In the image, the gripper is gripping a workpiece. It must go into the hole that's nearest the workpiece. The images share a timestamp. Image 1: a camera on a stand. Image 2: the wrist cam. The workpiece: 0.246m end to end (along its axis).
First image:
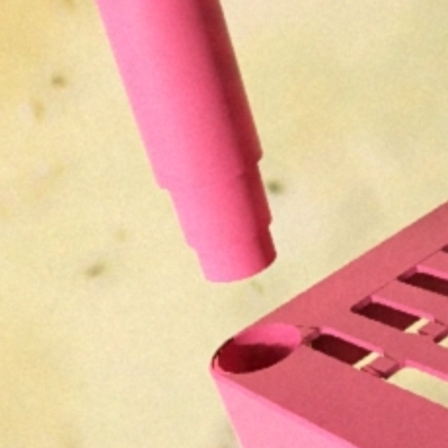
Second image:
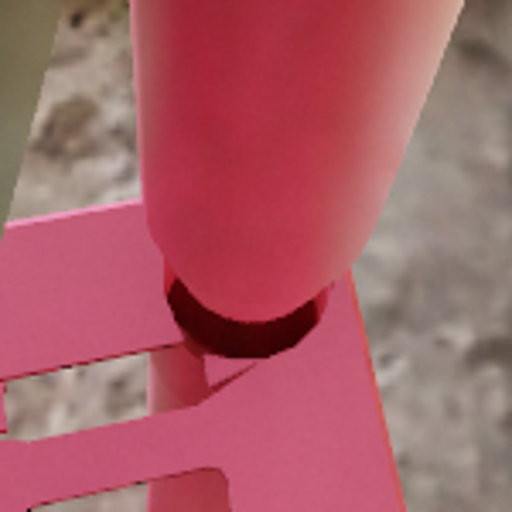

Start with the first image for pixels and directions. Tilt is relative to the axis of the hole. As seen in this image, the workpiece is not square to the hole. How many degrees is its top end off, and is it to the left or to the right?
3 degrees, to the right
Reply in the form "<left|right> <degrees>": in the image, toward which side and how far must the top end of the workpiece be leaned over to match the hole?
left 3
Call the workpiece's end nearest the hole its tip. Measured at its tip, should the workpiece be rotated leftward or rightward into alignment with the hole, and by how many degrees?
Rightward, 3°
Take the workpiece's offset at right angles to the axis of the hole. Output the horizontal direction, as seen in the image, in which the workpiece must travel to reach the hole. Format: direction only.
left
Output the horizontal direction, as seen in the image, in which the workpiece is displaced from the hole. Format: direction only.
right
